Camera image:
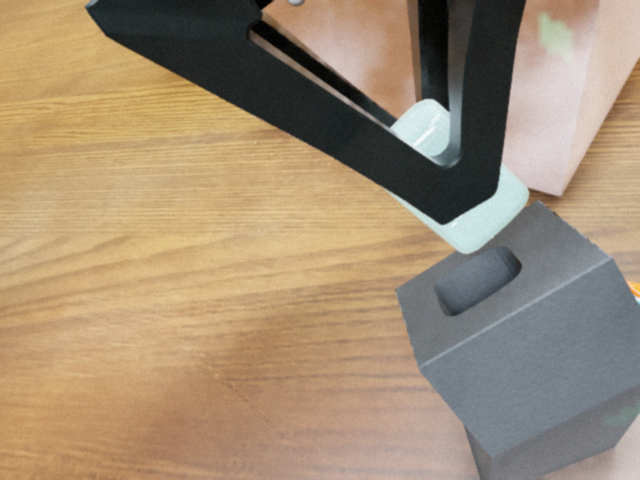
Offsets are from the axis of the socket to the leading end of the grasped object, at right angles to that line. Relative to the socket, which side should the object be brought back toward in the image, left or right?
Left
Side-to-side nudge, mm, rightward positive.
-12 mm
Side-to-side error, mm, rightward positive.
12 mm
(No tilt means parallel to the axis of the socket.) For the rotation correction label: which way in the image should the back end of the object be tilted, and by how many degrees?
Right, 11.3°
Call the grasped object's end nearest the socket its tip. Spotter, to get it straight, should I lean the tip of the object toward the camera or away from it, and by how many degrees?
Toward the camera, 11.8°
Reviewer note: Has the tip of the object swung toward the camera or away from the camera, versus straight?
The tip has swung 11.8° away from the camera.
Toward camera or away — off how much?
2 mm away from the camera.
